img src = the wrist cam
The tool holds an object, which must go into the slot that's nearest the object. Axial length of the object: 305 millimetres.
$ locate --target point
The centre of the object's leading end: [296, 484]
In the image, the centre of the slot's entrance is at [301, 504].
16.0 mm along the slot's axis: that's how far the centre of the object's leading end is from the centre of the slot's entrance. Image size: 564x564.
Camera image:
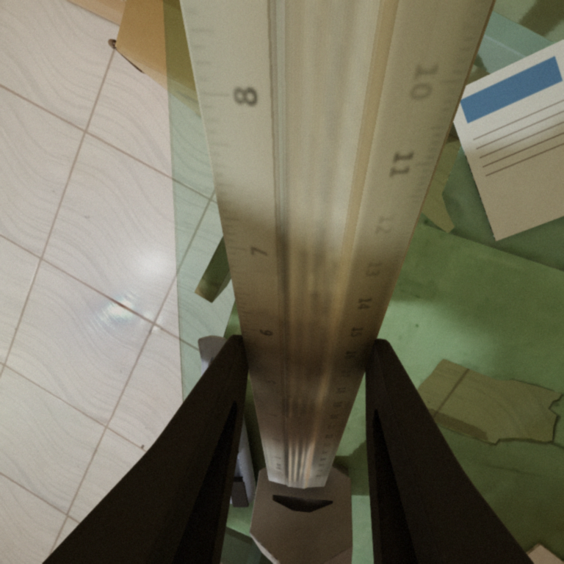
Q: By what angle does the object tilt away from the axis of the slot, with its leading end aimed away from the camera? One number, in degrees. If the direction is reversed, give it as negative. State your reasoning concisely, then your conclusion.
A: Leading end at [296, 484]
50 mm back along its center line: [298, 459]
If it were straight, that would be at [286, 445]
The difference has a component of 16.0 px closer to the camera
At about 2.22 px/mm, that's 16.0 / 2.22 = 7.2 mm
Its back end leans asin(7.2 / 50) = 8° that way, so its leading end points farther from the camera
=> 8

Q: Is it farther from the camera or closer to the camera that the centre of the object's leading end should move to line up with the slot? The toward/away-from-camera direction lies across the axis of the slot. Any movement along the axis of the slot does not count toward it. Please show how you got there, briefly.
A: Leading end at [296, 484], slot at [301, 504]
Gap along the axis ≈ 16.0 mm
Pushed straight in, it lands at [298, 494]
Its miss has a component of 10.6 px farther from the camera
Scale that way ≈ 1.92 px/mm
Offset = 10.6 / 1.92 = 5.5 mm
=> closer

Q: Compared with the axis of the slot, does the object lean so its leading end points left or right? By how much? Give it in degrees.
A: left, 4°

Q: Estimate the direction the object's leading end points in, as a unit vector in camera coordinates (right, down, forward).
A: [0.02, 0.67, 0.74]

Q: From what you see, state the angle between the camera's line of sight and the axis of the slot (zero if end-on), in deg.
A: 16°

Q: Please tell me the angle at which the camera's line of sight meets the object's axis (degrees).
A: 11°
